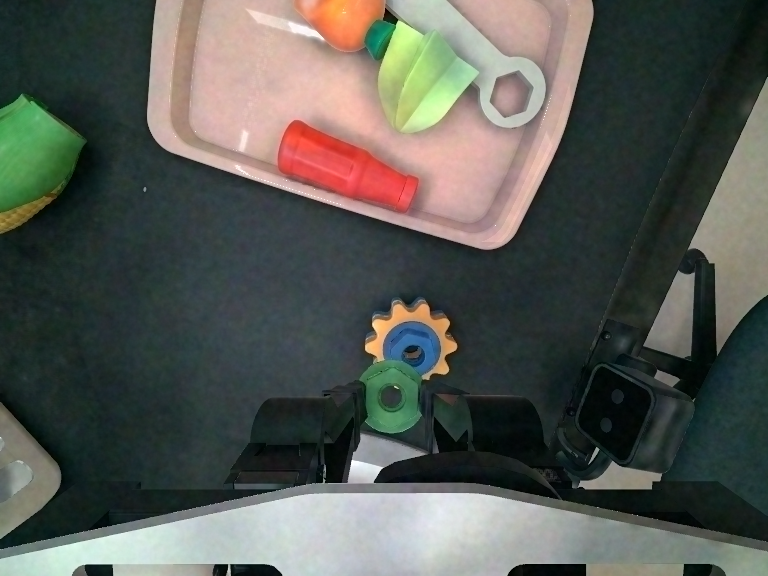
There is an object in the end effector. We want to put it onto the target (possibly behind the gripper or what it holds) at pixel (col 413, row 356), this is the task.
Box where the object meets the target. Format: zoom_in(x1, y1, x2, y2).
zoom_in(340, 300, 510, 470)
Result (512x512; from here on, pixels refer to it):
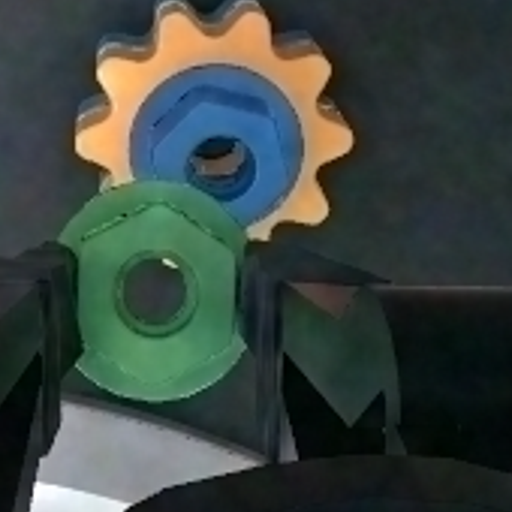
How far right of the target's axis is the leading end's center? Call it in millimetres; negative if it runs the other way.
-14.5
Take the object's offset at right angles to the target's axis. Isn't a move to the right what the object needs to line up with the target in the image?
Yes
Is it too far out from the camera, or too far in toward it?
Too far out from the camera, 6.6 mm.
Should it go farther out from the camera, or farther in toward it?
Farther in toward the camera, 6.6 mm.
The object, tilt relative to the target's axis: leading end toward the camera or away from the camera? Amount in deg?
away, 21 degrees
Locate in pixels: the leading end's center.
[153, 287]
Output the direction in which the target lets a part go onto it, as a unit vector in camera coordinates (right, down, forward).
[-0.01, -0.18, 0.98]
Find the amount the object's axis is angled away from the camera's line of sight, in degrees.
4 degrees
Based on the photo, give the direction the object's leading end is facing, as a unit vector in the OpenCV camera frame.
[-0.01, 0.20, 0.98]
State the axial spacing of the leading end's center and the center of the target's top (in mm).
29.8 mm
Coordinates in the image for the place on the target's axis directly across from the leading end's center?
[237, 235]
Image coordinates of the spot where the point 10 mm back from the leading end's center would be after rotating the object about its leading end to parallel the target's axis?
[155, 316]
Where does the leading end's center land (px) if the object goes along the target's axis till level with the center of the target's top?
[148, 215]
